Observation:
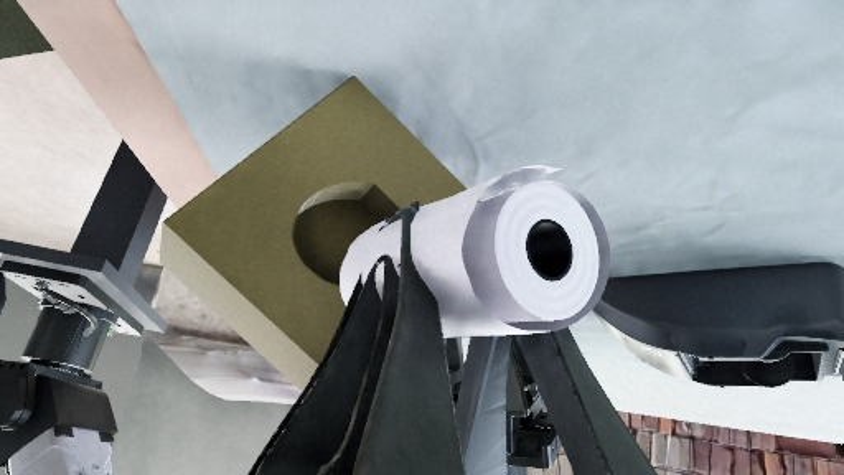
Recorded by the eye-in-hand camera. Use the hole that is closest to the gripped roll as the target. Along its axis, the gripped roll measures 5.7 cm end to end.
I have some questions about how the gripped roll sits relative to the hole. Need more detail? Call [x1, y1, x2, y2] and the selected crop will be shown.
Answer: [240, 75, 640, 475]
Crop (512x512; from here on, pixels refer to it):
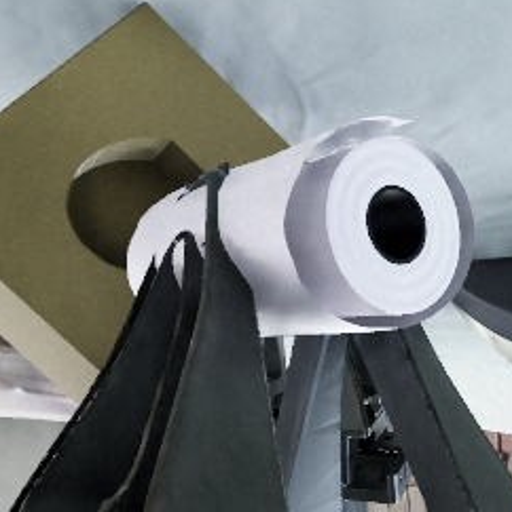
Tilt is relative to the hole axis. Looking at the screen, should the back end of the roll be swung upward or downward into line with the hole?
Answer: upward
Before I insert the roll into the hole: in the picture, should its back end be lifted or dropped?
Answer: Lifted
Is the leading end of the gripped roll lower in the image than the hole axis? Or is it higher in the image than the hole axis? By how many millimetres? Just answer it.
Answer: lower, 19 mm
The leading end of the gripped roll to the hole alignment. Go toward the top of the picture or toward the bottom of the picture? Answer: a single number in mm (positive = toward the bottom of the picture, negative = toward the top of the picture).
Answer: -19
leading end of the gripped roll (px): (208, 261)
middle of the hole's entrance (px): (148, 205)
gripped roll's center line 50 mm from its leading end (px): (358, 229)
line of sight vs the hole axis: 28°
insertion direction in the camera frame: [-0.44, 0.33, 0.84]
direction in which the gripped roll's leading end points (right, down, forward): [-0.50, 0.17, 0.85]
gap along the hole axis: 20 mm
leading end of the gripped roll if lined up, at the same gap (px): (177, 177)
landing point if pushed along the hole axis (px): (175, 282)
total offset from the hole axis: 20 mm
